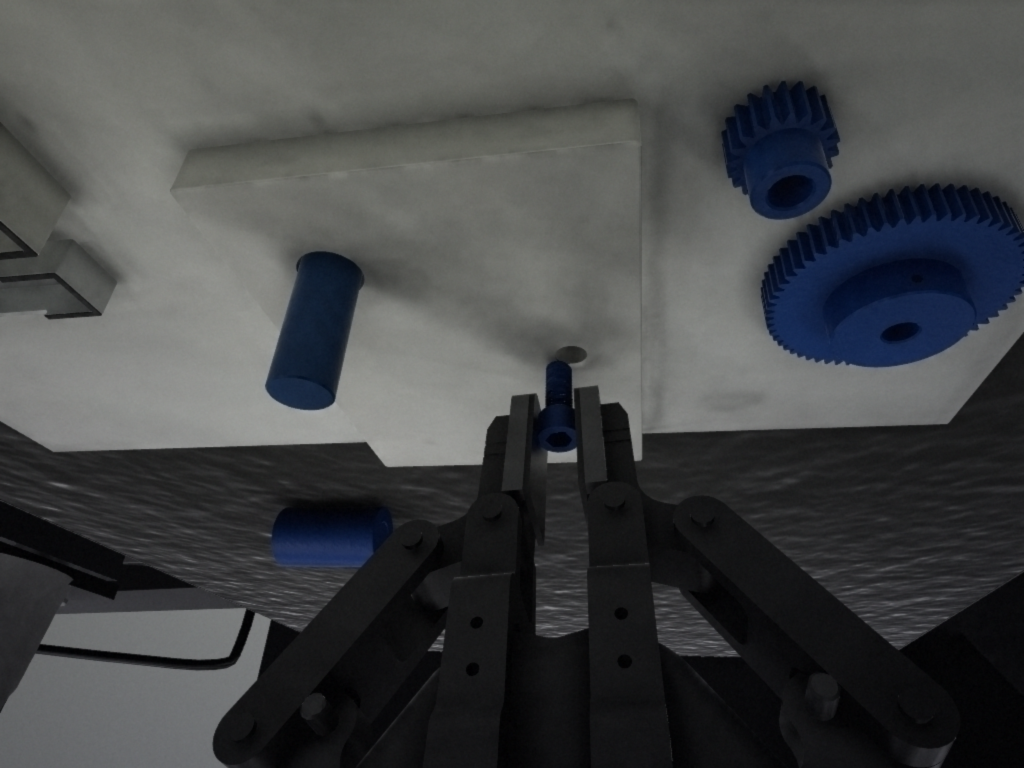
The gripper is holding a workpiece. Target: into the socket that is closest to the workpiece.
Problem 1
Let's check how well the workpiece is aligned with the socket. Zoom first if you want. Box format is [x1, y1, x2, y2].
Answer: [480, 320, 650, 490]
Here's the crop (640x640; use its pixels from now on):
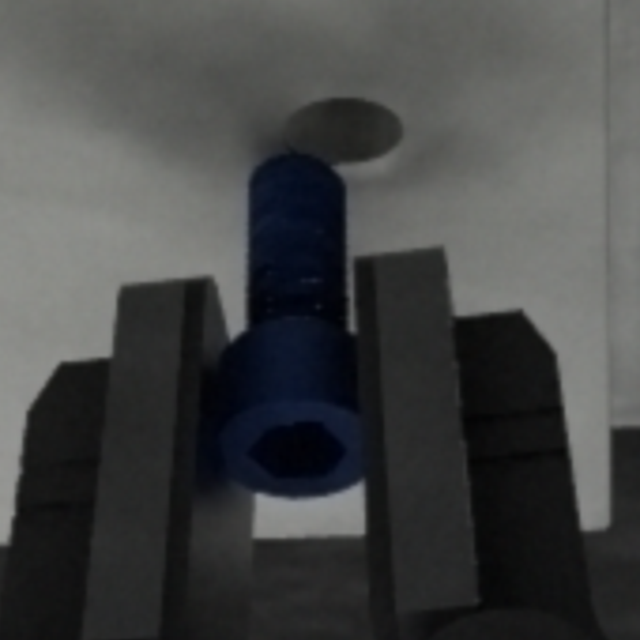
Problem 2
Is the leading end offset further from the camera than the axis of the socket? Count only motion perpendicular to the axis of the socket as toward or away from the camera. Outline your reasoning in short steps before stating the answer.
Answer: Leading end at [296, 185], socket at [343, 133]
Gap along the axis ≈ 2.3 mm
Pushed straight in, it lands at [297, 160]
Its miss has a component of 27.6 px further from the camera
Scale that way ≈ 7.0 px/mm
Offset = 27.6 / 7.0 = 3.9 mm
Final answer: Yes
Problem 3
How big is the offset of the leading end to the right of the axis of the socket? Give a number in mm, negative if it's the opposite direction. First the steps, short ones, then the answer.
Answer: Leading end at [296, 185], socket at [343, 133]
Gap along the axis ≈ 2.3 mm
Pushed straight in, it lands at [297, 160]
Its miss has a component of 46.3 px to the left
Scale that way ≈ 12.69 px/mm
Offset = 46.3 / 12.69 = 3.6 mm
Final answer: -3.6
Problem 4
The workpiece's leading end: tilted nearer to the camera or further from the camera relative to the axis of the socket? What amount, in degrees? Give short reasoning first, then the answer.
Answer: If it were straight, the workpiece would be seen about 57° from end-on
It's seen about 47° from end-on
Its back end leans 57 - 47 = 10° nearer to the camera, so its leading end points further from the camera
Final answer: Further, 10°
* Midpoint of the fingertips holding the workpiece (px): [300, 418]
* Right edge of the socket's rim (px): [401, 133]
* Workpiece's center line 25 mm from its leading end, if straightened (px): [292, 469]
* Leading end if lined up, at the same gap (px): [343, 158]
